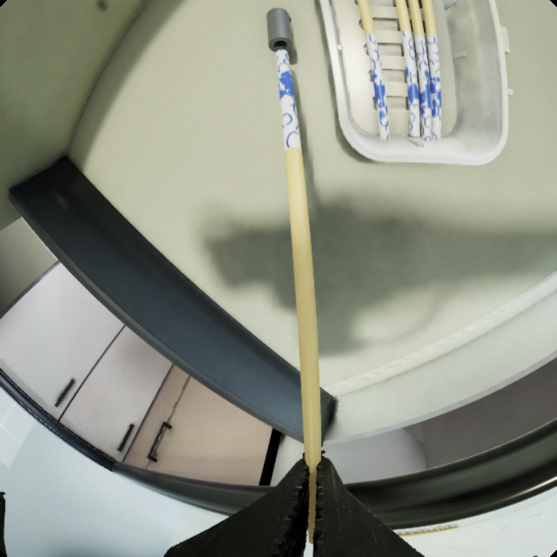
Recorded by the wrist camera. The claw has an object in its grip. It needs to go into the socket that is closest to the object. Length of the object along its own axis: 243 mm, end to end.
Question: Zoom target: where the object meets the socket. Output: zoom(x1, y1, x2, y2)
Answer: zoom(220, 20, 320, 120)
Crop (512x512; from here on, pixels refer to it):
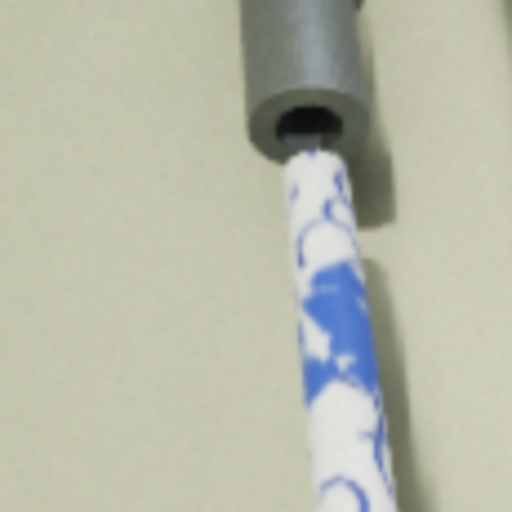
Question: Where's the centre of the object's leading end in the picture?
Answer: (314, 171)
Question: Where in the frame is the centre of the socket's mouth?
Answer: (309, 128)
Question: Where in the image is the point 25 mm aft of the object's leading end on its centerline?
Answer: (330, 297)
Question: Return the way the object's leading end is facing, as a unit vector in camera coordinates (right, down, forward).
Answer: [-0.06, -0.99, 0.15]
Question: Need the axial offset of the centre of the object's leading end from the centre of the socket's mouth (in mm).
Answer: 9
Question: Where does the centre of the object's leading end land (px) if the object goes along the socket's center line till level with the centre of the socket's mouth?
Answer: (310, 126)
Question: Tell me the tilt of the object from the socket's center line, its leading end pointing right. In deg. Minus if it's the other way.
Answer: -1
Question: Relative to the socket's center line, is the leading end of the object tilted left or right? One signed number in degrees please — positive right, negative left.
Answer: -1
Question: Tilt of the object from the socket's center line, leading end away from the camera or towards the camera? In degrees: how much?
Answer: 9° away
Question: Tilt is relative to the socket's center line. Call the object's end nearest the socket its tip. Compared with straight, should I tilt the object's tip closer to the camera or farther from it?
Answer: Closer to the camera.
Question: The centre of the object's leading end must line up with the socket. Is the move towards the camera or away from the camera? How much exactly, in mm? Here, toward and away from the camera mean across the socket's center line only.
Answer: 0 mm
